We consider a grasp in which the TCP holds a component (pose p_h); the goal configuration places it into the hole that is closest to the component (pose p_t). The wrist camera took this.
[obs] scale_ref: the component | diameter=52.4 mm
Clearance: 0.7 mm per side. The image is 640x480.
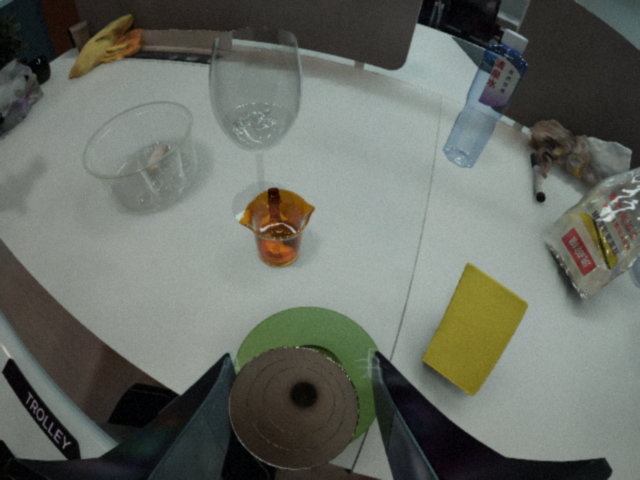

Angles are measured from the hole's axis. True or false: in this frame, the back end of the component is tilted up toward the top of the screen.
False

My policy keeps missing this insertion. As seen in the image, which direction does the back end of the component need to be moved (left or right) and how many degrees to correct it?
Right, 6.8 degrees

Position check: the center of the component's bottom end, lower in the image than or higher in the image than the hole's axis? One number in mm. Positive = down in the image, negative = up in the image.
4.4

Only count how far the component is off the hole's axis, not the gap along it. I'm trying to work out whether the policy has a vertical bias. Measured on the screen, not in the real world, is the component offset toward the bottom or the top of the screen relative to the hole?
Bottom

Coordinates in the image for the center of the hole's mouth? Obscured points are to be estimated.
[310, 378]

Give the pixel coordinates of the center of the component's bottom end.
[311, 382]

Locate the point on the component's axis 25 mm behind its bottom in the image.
[309, 385]

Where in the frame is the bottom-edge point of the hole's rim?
[309, 412]

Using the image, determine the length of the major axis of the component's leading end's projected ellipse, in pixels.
71

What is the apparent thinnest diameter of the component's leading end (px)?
68

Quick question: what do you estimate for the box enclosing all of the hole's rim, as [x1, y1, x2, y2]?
[274, 344, 345, 412]

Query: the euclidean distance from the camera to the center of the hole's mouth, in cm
23.3 cm

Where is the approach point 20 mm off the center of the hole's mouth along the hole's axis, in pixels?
[312, 374]

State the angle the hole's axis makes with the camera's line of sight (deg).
7.7

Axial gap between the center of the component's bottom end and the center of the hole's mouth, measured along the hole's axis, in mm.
Hard to tell when looking along the axis: probably 3 to 27 mm. A side view would settle it.

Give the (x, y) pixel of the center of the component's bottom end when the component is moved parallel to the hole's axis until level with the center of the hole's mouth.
[311, 383]

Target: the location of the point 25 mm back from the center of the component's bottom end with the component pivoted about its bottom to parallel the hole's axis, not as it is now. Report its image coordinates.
[314, 379]

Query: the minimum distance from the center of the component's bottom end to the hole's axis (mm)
4.5
